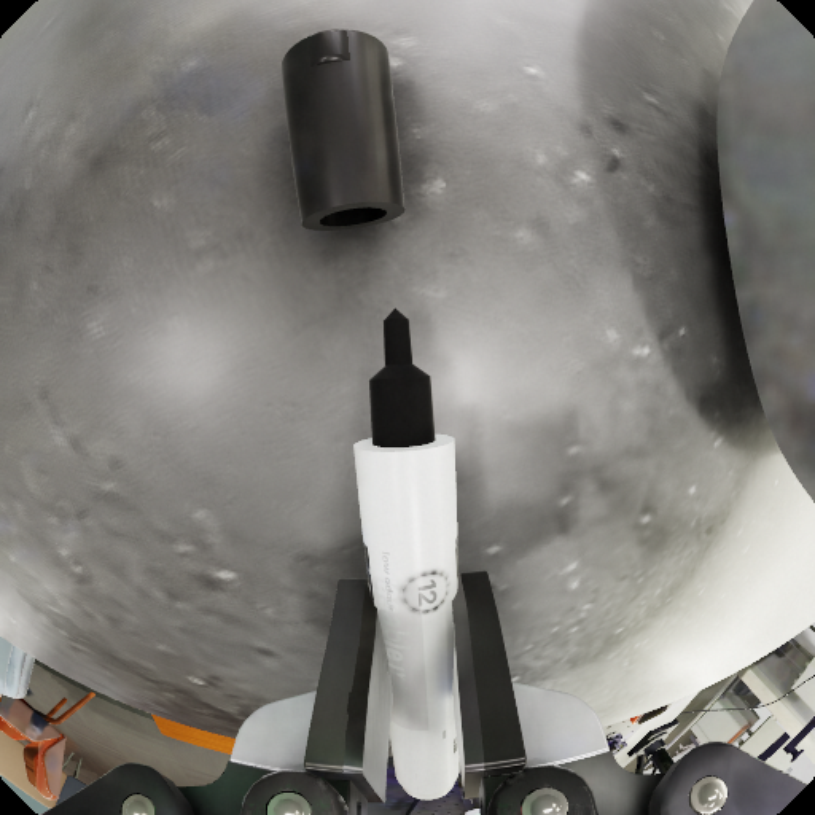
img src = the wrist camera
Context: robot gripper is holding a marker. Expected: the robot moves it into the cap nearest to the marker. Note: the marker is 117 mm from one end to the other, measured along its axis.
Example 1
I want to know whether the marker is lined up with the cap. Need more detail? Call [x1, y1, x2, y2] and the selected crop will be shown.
[180, 160, 550, 530]
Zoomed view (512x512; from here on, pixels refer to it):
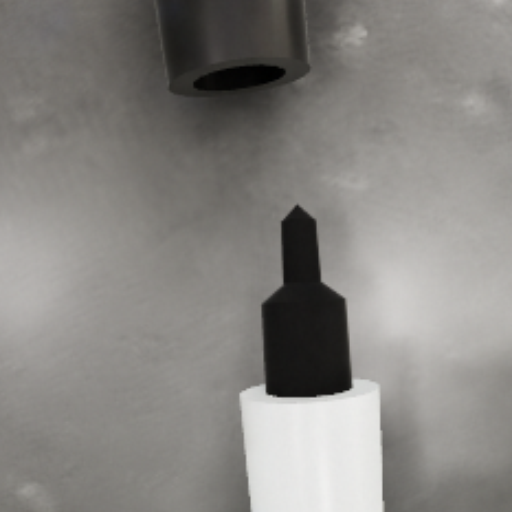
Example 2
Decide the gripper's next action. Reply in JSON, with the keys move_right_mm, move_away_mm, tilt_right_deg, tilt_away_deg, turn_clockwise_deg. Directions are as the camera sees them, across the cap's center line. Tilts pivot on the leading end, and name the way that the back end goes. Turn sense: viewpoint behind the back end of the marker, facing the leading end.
{"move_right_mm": -4.6, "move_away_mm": -0.4, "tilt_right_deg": 4, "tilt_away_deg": 10, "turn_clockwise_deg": 0}
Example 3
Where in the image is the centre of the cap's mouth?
(239, 78)
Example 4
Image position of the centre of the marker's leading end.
(297, 203)
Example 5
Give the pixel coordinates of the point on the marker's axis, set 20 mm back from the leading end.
(308, 380)
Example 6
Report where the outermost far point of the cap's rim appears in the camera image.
(242, 88)
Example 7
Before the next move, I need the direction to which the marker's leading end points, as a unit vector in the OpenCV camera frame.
[-0.06, -0.99, -0.08]
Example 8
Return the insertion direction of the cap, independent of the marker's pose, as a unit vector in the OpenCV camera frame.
[-0.13, -0.96, -0.26]
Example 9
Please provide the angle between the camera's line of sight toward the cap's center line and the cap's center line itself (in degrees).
75.6
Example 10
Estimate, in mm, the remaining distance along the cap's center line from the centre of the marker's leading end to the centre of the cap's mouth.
15.2 mm
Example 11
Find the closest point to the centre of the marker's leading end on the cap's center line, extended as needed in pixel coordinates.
(257, 209)
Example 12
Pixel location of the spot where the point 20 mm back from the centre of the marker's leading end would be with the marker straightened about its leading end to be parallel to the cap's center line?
(320, 372)
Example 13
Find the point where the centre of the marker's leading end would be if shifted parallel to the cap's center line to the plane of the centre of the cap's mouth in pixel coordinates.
(279, 73)
